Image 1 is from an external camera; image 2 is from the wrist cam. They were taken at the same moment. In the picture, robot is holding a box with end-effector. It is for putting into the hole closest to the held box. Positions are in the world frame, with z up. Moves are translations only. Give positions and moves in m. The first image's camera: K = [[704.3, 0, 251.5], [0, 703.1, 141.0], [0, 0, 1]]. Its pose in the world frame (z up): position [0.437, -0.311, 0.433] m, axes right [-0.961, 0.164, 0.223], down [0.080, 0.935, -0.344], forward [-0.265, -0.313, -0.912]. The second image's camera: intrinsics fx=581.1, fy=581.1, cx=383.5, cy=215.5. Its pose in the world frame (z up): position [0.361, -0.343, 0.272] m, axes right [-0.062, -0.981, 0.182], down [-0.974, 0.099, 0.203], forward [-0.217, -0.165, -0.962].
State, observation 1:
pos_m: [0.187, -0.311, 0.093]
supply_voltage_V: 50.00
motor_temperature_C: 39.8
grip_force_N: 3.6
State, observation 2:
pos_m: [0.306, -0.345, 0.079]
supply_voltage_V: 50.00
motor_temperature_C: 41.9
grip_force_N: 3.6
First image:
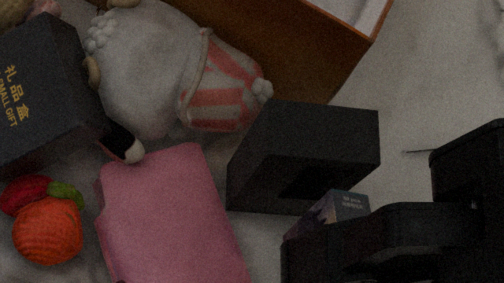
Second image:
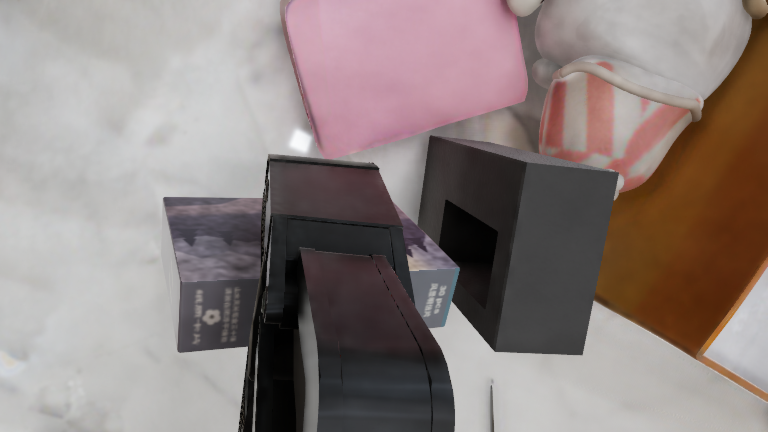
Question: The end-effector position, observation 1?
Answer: [0.187, -0.311, 0.093]
